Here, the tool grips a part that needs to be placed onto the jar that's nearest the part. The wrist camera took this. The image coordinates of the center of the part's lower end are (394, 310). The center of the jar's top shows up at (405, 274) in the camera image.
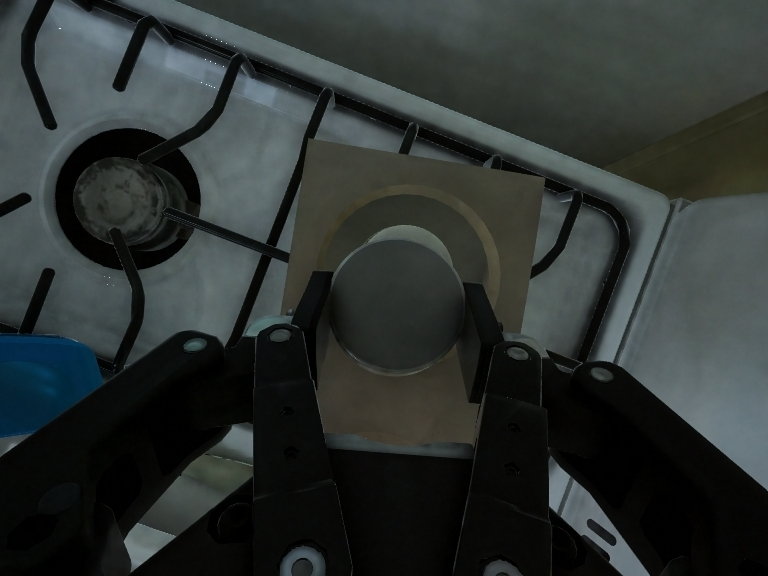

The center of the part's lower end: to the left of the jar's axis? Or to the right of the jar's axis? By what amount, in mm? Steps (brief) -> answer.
Leading end at (394, 310), jar at (405, 274)
Gap along the axis ≈ 22.6 mm
Pushed straight on, it lands at (390, 306)
Its miss has a component of 15.3 px to the left
Scale that way ≈ 2.5 px/mm
Offset = 15.3 / 2.5 = 6.1 mm
So: Left, 6.1 mm

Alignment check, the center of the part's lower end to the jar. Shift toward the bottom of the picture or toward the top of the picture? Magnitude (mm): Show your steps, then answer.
Leading end at (394, 310), jar at (405, 274)
Gap along the axis ≈ 22.6 mm
Pushed straight on, it lands at (390, 306)
Its miss has a component of 32.7 px toward the bottom of the picture
Scale that way ≈ 2.5 px/mm
Offset = 32.7 / 2.5 = 13.1 mm
So: Up, 13.1 mm

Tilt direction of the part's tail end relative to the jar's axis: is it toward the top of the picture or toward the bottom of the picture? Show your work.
Leading end at (394, 310)
10 mm back along its center line: (396, 304)
If it were straight, that would be at (396, 313)
The difference has a component of 8.9 px toward the top of the picture
At about 3.09 px/mm, that's 8.9 / 3.09 = 2.9 mm
Its tail end leans asin(2.9 / 10) = 17° that way, so its leading end points toward the bottom of the picture
So: Up
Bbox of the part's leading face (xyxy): [329, 250, 458, 376]
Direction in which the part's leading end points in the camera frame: [-0.05, 0.27, 0.96]
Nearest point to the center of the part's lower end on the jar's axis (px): (411, 273)
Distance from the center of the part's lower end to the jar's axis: 14.4 mm
